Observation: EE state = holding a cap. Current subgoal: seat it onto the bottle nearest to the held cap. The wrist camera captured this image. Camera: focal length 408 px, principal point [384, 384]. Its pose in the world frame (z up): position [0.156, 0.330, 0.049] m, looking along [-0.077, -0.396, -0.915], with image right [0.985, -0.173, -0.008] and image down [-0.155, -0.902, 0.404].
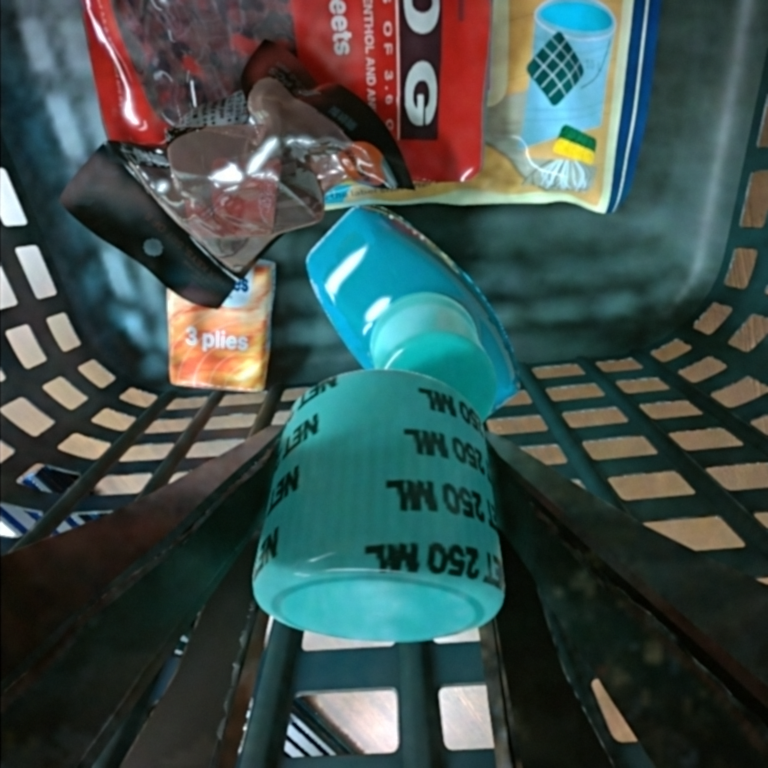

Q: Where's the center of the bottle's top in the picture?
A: [436, 394]

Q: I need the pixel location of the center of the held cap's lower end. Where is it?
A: [384, 433]

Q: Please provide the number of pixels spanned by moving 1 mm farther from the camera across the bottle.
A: 4.6

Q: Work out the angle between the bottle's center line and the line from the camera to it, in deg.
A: 26 deg

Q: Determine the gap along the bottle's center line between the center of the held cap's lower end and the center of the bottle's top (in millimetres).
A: 10.8 mm

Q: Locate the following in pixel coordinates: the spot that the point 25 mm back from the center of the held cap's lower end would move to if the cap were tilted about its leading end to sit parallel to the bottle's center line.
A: [382, 544]

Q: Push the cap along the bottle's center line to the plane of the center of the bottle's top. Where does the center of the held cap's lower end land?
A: [384, 405]

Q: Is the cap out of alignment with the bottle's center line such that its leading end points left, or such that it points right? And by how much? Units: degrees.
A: Right, 4 deg

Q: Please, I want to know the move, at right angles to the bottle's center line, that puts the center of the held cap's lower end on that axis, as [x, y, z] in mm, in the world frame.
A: [10.3, 0.8, 0.0]

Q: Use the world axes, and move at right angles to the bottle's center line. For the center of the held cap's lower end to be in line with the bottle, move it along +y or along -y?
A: +y

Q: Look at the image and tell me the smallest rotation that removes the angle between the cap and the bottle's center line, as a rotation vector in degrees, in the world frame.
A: [-21, 5, 0]

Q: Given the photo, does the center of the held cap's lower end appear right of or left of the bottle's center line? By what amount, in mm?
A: Left, 10.3 mm

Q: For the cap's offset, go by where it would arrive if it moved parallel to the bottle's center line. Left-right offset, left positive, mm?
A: 10.3 mm

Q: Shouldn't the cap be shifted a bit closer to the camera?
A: Yes

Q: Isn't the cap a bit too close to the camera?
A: No

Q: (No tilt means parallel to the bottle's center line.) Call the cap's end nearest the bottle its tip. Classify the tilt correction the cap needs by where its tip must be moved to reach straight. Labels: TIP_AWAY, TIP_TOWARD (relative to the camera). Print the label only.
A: TIP_AWAY
